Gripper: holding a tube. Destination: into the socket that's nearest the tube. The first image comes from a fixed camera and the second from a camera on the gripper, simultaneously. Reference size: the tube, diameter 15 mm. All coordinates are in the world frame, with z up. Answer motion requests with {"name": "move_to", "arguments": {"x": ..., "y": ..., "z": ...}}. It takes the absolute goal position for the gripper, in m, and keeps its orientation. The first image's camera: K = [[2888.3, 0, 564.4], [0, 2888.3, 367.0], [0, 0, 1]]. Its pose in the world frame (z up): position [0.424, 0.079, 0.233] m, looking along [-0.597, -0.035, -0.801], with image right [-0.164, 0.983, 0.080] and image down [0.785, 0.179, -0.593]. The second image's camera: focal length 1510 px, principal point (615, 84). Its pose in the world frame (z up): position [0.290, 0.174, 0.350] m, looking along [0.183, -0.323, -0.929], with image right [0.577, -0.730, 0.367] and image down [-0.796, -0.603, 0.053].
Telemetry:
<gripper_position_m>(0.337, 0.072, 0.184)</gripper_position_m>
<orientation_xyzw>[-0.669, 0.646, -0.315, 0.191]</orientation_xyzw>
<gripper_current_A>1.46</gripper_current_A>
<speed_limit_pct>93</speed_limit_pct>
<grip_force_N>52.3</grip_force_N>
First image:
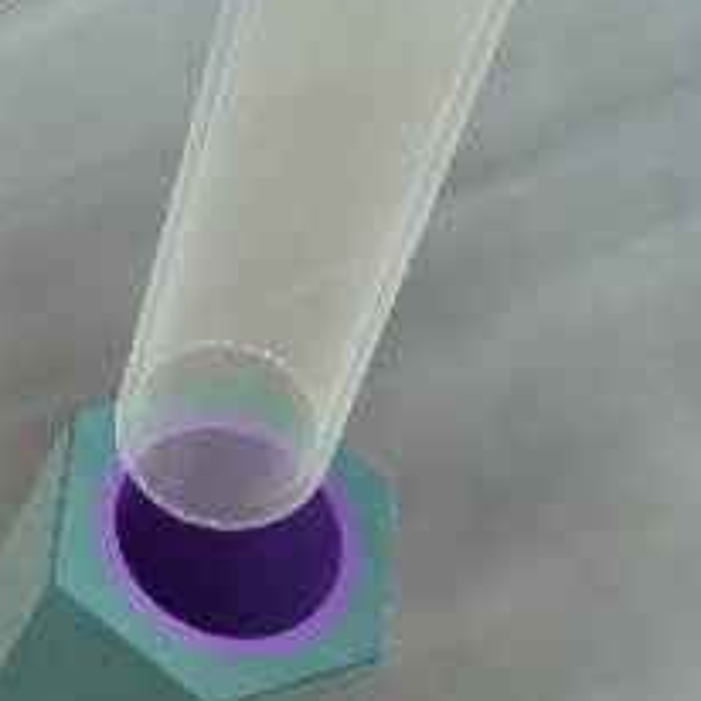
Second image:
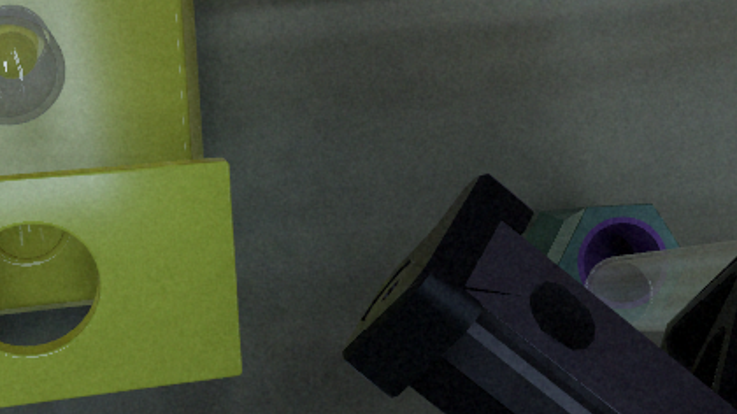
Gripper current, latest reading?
1.46 A
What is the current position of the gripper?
(0.337, 0.072, 0.184)
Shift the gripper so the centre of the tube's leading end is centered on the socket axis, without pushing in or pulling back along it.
{"name": "move_to", "arguments": {"x": 0.343, "y": 0.075, "z": 0.183}}
